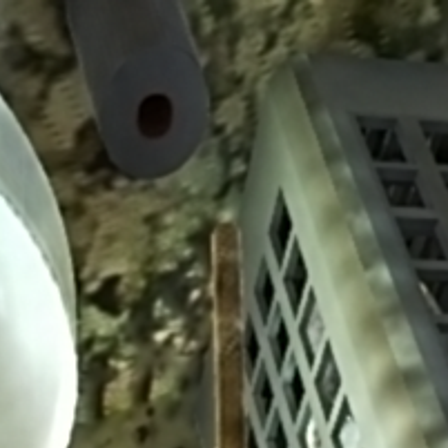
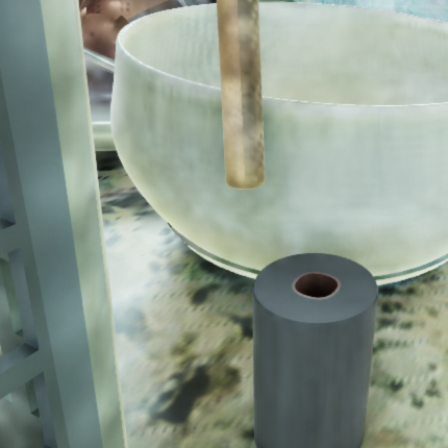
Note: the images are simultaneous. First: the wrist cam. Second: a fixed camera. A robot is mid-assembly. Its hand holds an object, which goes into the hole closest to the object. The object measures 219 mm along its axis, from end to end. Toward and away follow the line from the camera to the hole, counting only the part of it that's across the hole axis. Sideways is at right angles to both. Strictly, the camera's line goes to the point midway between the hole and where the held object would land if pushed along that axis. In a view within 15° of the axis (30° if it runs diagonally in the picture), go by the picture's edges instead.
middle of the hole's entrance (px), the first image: (154, 116)
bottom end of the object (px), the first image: (226, 232)
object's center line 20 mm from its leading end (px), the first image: (228, 325)
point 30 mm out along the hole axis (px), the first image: (189, 229)
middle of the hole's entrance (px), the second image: (316, 285)
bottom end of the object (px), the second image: (245, 186)
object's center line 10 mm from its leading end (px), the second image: (242, 116)
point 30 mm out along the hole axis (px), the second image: (324, 115)
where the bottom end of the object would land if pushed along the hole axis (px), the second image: (247, 304)
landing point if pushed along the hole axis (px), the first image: (202, 157)

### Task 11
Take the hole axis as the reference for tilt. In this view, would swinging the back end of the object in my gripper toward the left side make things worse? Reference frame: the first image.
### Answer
Yes

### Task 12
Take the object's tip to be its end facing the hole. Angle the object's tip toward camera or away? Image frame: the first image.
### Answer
away

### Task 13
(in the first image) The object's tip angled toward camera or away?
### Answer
toward

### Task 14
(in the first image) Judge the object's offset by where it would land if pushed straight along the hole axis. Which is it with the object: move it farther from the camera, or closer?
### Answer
Move it closer to the camera, 10.7 mm.

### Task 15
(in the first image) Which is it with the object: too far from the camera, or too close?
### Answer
Too far from the camera, 10.7 mm.
